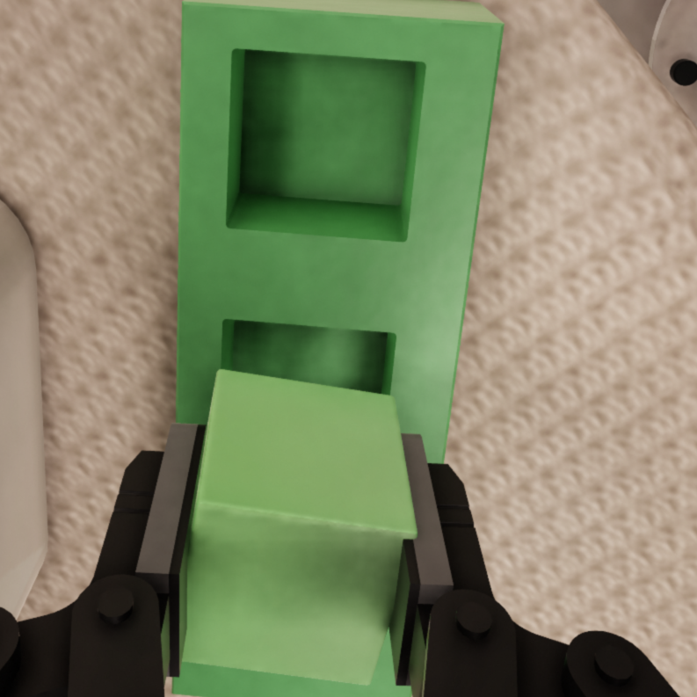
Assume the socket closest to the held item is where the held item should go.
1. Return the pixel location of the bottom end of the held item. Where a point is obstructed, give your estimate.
x=290, y=451
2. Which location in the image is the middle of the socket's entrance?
x=304, y=400
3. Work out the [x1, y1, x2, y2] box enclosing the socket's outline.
[217, 318, 396, 478]
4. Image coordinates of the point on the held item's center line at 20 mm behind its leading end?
x=289, y=526
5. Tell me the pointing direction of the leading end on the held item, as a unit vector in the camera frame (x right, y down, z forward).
[0.00, -0.37, 0.93]
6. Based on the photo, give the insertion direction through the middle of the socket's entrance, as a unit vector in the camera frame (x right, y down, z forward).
[0.06, -0.31, 0.95]
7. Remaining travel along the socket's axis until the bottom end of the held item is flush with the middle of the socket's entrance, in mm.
14.7 mm
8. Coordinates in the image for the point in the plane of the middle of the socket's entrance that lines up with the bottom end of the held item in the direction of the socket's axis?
x=295, y=410
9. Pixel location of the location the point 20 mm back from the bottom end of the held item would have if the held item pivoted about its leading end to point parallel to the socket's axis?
x=283, y=520
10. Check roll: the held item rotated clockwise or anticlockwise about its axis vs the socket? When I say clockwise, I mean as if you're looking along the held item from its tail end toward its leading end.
Clockwise
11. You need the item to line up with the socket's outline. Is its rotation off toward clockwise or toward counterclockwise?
It's off toward clockwise.
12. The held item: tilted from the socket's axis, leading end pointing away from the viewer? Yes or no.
No
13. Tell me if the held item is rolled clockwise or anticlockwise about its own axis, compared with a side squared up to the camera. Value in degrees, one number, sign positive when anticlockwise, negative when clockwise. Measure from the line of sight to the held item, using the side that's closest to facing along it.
-10
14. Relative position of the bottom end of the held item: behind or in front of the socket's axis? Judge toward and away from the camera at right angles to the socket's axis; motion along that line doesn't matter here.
Behind
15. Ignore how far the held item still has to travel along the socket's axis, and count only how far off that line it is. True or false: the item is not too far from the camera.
False
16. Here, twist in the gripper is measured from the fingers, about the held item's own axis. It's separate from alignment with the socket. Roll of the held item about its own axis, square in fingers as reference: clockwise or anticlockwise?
Clockwise
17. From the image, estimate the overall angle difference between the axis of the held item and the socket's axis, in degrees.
5
